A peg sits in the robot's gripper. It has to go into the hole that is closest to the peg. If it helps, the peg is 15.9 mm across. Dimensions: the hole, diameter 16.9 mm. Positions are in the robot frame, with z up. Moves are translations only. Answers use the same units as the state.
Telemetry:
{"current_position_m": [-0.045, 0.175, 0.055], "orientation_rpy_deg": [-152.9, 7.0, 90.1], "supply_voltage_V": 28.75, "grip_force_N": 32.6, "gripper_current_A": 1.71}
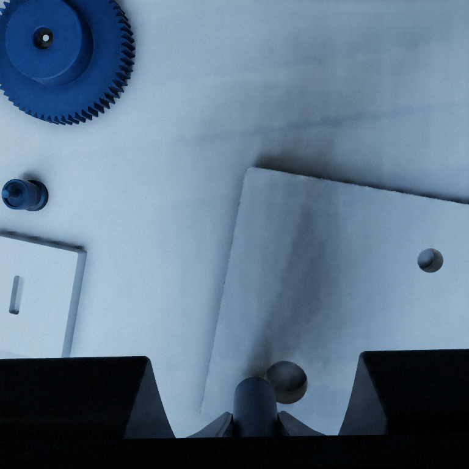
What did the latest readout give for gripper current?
1.71 A
